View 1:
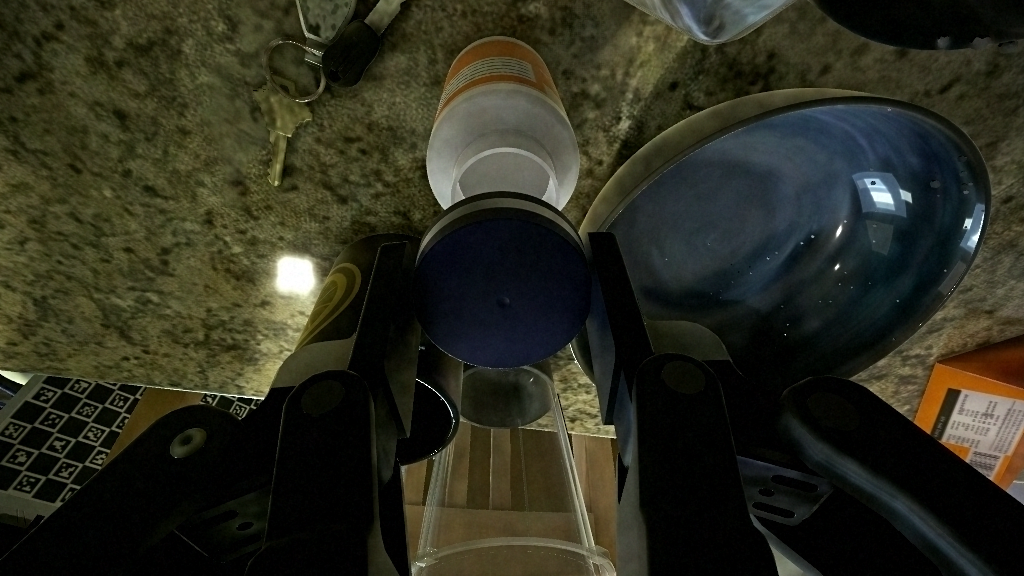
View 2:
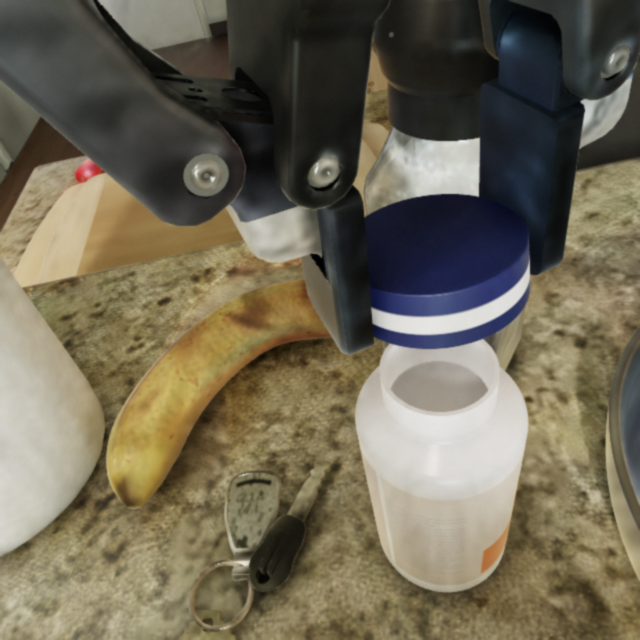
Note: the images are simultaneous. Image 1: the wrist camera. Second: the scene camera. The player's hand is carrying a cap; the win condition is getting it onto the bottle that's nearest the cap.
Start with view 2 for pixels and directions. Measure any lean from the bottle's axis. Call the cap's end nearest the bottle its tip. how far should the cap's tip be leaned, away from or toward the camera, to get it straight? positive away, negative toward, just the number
+5°
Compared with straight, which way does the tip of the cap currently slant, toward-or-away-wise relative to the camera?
Toward the camera
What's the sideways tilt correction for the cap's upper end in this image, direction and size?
Right, 3°
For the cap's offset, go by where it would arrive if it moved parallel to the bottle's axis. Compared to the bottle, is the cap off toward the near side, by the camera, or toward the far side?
Toward the near side, 2.6 mm.
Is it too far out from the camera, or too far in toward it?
Too far in toward the camera, 2.6 mm.
